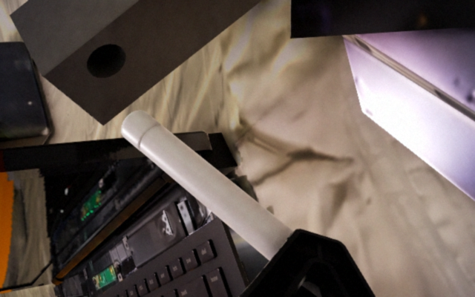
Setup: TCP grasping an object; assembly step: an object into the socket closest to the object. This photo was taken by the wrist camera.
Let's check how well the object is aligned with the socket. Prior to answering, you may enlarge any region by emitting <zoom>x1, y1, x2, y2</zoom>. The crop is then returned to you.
<zoom>10, 0, 230, 220</zoom>
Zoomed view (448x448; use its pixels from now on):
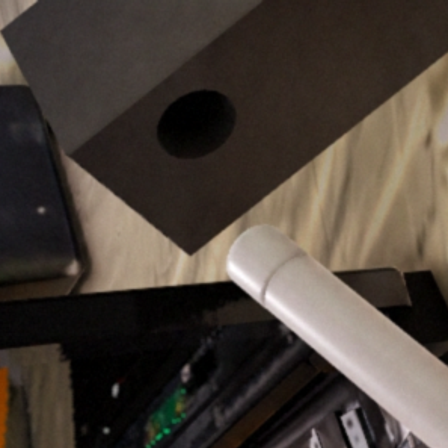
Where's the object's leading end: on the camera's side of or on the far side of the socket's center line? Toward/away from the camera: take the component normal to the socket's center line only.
camera's side
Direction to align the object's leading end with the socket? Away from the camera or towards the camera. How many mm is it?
6 mm away
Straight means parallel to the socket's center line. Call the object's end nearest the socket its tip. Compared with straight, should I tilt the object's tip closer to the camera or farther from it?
Farther from the camera.
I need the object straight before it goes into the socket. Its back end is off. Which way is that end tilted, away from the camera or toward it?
Away from the camera.
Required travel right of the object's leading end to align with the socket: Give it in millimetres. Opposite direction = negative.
4
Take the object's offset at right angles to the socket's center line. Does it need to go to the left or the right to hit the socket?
right
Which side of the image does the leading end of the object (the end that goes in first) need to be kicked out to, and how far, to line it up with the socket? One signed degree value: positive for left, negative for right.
-15.0°
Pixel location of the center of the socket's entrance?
[197, 125]
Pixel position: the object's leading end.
[247, 248]
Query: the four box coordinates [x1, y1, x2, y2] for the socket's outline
[157, 90, 235, 158]
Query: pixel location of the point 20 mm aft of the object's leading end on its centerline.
[336, 321]
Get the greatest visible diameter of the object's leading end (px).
66
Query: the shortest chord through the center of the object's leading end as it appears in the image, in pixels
37
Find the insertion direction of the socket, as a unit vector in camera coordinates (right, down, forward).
[-0.51, -0.67, 0.54]
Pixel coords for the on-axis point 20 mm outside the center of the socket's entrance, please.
[243, 194]
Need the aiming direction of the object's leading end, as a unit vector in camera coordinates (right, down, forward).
[-0.73, -0.56, 0.39]
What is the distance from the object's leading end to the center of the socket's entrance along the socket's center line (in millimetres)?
36
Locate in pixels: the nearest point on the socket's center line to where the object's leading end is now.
[282, 255]
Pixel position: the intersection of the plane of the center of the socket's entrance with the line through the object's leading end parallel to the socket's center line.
[163, 115]
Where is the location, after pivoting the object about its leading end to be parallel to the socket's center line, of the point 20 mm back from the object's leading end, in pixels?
[303, 336]
